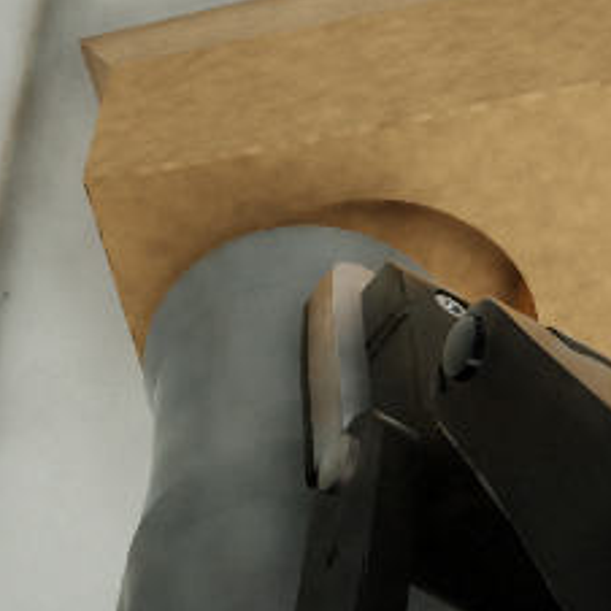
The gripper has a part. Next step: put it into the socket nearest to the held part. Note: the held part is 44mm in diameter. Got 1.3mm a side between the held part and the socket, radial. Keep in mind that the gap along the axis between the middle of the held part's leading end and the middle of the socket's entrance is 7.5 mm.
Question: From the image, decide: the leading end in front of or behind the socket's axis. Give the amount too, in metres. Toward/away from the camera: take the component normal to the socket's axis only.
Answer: in front, 0.0019 m

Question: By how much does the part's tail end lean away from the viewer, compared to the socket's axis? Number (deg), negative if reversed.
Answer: -4

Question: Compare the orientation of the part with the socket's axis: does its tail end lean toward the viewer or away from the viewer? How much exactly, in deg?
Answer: toward, 4°

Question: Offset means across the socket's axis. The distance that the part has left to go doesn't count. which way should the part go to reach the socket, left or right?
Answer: right

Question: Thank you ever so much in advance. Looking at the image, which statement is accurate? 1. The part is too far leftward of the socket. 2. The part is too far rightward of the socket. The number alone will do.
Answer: 1

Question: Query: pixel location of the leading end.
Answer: (307, 369)

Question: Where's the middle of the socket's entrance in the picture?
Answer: (370, 344)

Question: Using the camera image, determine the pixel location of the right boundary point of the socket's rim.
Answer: (539, 337)

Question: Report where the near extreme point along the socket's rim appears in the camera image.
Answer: (363, 199)

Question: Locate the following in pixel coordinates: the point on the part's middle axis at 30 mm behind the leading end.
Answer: (305, 512)

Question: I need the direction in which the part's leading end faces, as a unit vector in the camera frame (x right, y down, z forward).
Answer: [0.07, -0.36, 0.93]

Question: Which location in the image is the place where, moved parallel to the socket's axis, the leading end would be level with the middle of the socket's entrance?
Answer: (306, 336)
